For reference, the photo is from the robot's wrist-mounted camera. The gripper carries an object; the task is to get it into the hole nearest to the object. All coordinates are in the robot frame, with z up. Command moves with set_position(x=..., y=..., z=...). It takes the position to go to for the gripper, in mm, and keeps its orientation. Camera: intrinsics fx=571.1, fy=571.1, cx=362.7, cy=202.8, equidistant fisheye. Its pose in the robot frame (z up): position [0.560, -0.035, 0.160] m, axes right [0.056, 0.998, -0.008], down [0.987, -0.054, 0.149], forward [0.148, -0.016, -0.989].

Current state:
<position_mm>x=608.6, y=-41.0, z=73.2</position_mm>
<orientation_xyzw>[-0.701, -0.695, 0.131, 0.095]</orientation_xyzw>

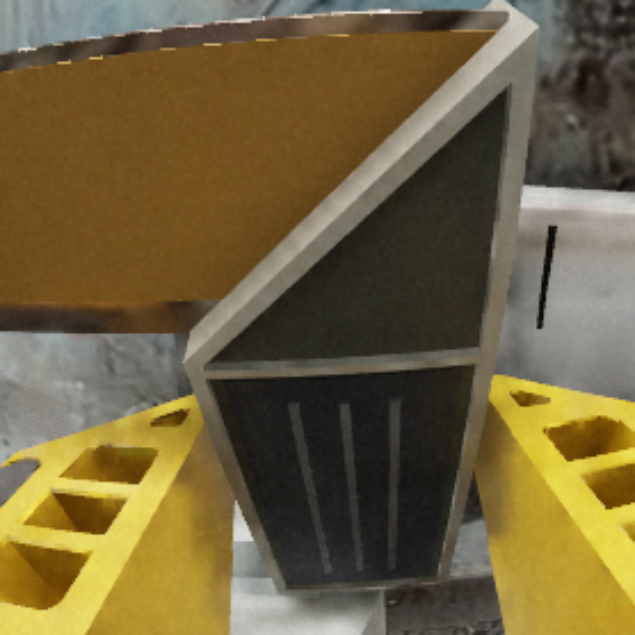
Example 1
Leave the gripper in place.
set_position(x=608.6, y=-41.0, z=73.2)

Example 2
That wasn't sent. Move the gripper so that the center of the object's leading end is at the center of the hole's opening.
set_position(x=611.5, y=-72.3, z=71.6)
